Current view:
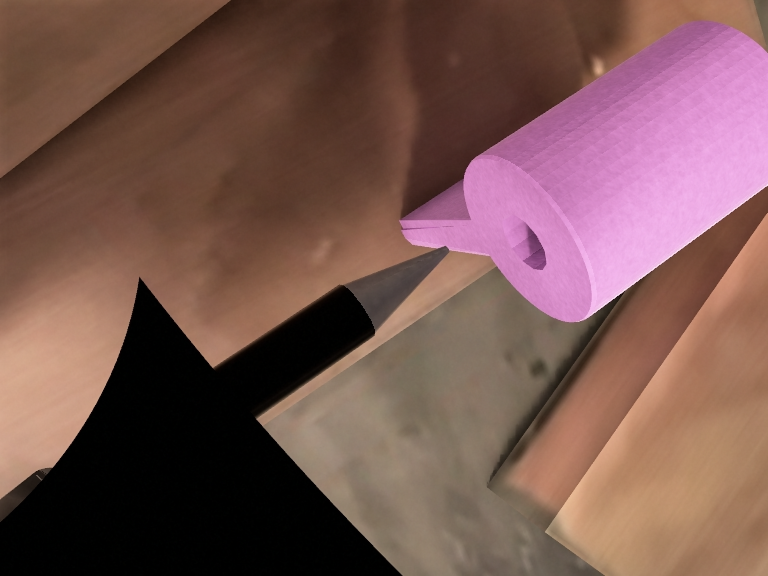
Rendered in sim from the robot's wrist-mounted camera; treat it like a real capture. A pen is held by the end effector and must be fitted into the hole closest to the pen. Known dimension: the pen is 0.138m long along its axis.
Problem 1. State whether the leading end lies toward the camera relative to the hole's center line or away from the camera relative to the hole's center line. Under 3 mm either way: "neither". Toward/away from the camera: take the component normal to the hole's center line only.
Toward
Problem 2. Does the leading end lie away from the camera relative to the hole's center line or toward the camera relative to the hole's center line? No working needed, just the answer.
Toward
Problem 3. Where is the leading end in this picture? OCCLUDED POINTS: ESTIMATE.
(447, 249)
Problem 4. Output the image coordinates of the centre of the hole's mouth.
(523, 242)
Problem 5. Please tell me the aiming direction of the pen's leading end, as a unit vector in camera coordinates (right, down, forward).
[0.80, -0.54, 0.25]
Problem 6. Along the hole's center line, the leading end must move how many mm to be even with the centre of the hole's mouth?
12 mm
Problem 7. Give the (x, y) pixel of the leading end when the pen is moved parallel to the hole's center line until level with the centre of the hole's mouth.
(521, 199)
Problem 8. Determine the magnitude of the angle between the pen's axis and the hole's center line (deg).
1
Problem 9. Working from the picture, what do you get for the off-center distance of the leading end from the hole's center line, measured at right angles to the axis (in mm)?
9
